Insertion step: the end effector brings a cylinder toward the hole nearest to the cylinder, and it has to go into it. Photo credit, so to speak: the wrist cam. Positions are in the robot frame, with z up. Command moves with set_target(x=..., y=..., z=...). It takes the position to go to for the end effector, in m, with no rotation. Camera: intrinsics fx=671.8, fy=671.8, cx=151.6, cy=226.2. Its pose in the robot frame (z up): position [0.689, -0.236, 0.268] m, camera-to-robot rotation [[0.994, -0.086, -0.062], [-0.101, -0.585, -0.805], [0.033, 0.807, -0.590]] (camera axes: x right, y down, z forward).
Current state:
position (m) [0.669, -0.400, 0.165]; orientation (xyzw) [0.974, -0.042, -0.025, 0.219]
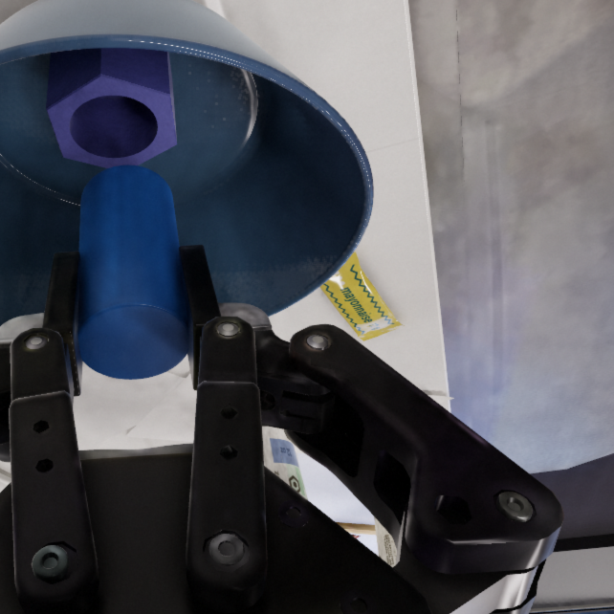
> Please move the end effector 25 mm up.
set_target(x=0.669, y=-0.400, z=0.190)

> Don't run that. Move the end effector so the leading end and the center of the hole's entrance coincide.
set_target(x=0.665, y=-0.396, z=0.135)
